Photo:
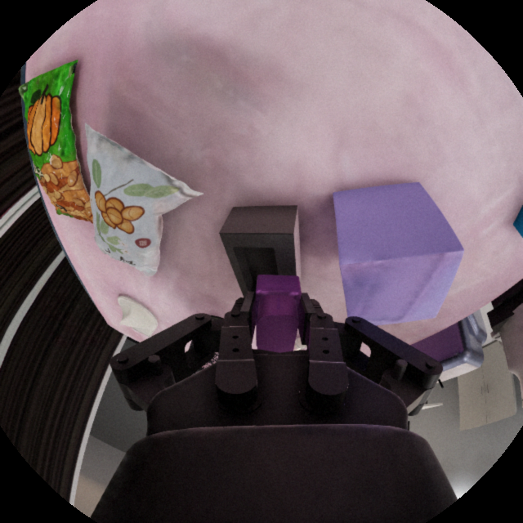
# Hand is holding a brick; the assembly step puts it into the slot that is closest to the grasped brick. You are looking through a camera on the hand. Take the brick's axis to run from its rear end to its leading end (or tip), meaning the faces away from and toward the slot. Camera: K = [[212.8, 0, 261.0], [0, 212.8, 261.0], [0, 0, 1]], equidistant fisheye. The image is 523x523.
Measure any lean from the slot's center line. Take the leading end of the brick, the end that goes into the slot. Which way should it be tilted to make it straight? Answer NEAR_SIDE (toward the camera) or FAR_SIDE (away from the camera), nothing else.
NEAR_SIDE
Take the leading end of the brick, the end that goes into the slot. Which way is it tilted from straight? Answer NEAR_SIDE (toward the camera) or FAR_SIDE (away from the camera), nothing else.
FAR_SIDE
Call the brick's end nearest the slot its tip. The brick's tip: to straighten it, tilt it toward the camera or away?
Toward, by 18°.
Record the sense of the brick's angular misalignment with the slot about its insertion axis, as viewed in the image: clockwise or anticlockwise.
clockwise
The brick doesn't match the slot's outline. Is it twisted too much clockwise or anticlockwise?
clockwise
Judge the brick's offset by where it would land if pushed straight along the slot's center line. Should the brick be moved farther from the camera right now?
No
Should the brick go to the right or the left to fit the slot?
It should go to the left.
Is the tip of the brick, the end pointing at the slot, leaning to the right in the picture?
No
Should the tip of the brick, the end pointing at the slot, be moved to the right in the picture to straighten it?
Yes
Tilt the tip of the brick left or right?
Right
